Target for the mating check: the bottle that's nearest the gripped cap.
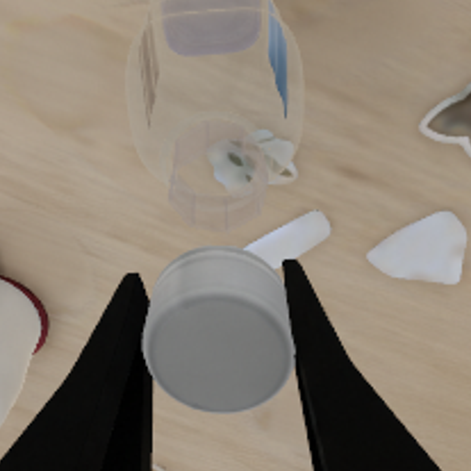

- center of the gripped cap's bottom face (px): [219, 299]
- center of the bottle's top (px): [217, 192]
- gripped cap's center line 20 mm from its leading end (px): [218, 352]
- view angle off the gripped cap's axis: 33 deg
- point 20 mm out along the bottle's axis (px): [218, 236]
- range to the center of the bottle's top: 16.4 cm
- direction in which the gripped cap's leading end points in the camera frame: [0.13, -0.35, 0.93]
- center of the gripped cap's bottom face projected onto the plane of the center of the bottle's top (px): [218, 239]

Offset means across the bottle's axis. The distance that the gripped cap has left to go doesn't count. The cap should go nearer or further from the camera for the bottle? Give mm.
Nearer, 15.3 mm.

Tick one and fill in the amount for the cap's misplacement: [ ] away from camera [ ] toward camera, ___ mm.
Away from camera, 15.3 mm

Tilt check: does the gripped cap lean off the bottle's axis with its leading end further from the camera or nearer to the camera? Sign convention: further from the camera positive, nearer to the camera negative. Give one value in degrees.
8

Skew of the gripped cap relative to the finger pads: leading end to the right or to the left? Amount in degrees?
0 deg

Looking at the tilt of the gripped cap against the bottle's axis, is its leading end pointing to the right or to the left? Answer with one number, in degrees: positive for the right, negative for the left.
2
